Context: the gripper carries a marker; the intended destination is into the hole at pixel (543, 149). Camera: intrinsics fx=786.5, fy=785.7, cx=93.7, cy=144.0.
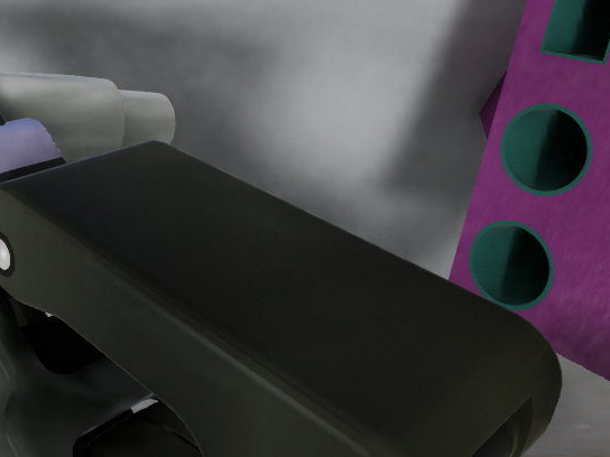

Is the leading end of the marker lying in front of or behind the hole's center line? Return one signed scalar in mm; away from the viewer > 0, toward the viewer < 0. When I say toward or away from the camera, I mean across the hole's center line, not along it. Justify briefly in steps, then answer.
Leading end at (159, 124), hole at (543, 149)
Gap along the axis ≈ 117.5 mm
Pushed straight in, it lands at (497, 134)
Its miss has a component of 46.6 px away from the viewer
Scale that way ≈ 3.43 px/mm
Offset = 46.6 / 3.43 = 13.6 mm
So: 13.6

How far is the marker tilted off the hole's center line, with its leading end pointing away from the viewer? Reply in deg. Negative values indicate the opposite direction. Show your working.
Leading end at (159, 124)
30 mm back along its center line: (32, 120)
If it were straight, that would be at (32, 120)
The difference has a component of 0.7 px away from the viewer
At about 2.16 px/mm, that's 0.7 / 2.16 = 0.3 mm
Its back end leans asin(0.3 / 30) = 1° that way, so its leading end points toward the viewer
So: -1

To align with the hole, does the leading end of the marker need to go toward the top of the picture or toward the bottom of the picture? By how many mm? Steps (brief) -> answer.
Leading end at (159, 124), hole at (543, 149)
Gap along the axis ≈ 117.5 mm
Pushed straight in, it lands at (497, 134)
Its miss has a component of 14.2 px toward the top of the picture
Scale that way ≈ 3.56 px/mm
Offset = 14.2 / 3.56 = 4.0 mm
So: 4.0 mm down

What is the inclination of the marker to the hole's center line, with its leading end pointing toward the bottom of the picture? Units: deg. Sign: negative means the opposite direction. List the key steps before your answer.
Leading end at (159, 124)
30 mm back along its center line: (32, 120)
If it were straight, that would be at (32, 120)
The difference has a component of 0.3 px toward the bottom of the picture
At about 5.1 px/mm, that's 0.3 / 5.1 = 0.1 mm
Its back end leans asin(0.1 / 30) = 0° that way
So: 0
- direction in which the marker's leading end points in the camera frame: [0.88, 0.01, 0.48]
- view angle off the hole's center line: 31°
